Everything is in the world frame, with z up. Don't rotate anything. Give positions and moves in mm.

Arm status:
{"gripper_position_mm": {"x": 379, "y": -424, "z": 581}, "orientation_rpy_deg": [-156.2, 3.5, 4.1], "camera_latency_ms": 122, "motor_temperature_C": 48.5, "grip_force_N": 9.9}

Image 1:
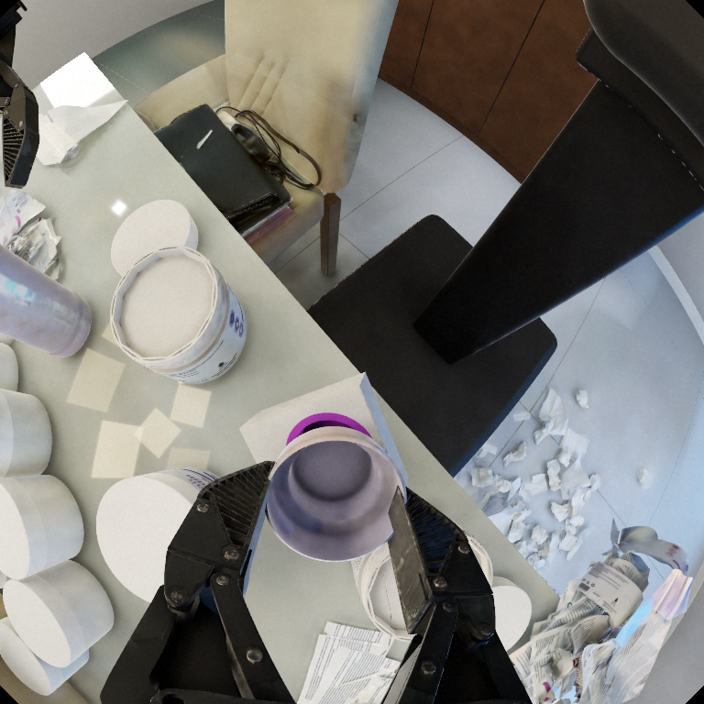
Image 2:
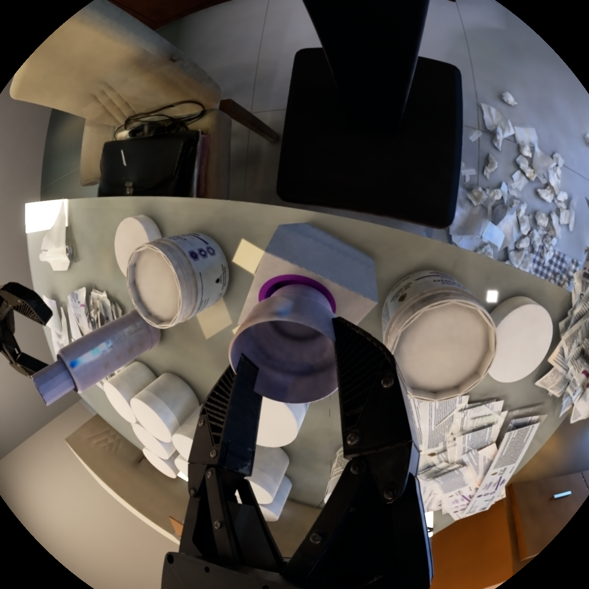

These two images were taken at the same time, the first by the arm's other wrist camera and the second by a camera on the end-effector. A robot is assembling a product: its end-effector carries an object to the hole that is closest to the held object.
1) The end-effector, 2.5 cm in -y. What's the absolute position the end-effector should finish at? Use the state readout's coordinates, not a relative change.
{"x": 379, "y": -449, "z": 581}
